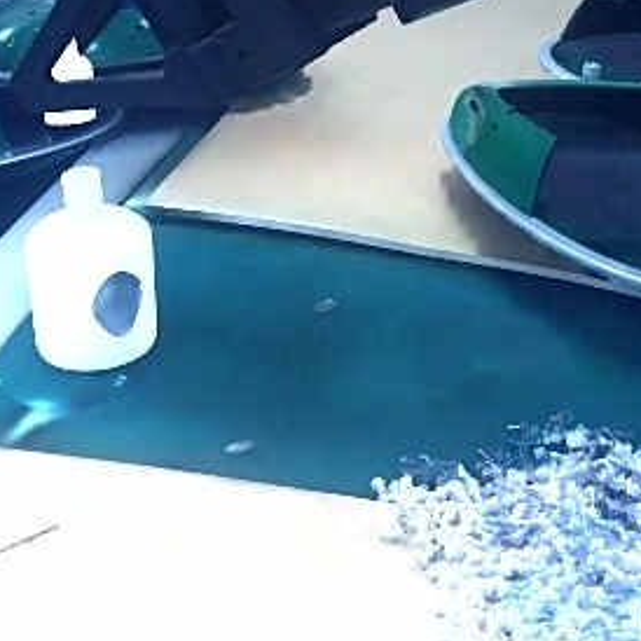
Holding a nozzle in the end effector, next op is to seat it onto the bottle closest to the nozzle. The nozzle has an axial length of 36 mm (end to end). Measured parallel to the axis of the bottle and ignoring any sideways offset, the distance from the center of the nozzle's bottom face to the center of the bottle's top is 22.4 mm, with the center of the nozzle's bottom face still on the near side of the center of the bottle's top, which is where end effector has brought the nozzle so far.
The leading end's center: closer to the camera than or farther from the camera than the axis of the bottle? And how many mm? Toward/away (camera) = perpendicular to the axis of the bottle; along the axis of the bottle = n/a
Unclear from this view: somewhere between 4 mm closer and 6 mm farther. A closer look or another angle would help.
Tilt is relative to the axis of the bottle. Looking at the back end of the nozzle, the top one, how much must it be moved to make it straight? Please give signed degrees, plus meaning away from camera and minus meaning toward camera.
-5°
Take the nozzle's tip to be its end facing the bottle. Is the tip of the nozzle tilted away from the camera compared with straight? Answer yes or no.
no
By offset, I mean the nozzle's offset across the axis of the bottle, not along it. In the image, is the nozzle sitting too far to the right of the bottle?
No
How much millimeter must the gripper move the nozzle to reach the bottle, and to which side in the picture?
1 mm to the right
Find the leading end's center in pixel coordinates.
(70, 118)
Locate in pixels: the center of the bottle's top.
(80, 173)
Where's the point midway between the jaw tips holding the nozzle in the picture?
(32, 90)
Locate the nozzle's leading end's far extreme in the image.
(69, 112)
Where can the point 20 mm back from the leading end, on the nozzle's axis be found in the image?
(65, 63)
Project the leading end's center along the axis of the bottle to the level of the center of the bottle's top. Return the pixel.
(76, 175)
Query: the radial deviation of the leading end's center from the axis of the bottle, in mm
2 mm
